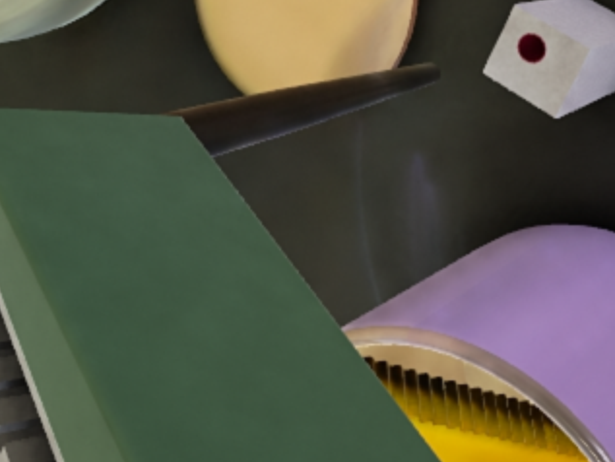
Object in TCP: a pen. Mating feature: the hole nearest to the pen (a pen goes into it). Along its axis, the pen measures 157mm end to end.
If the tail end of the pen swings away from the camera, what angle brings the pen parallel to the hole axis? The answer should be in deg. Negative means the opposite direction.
0
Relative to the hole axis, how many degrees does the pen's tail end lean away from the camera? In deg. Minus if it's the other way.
0
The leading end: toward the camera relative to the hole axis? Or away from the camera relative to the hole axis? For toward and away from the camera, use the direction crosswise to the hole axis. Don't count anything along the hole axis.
away
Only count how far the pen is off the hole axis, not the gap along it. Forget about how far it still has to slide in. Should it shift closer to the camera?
Yes
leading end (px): [433, 72]
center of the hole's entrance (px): [531, 48]
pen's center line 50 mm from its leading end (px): [270, 114]
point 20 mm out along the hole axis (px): [493, 58]
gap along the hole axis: 34 mm
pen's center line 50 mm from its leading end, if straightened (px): [268, 116]
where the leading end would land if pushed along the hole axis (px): [505, 53]
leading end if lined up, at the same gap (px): [463, 66]
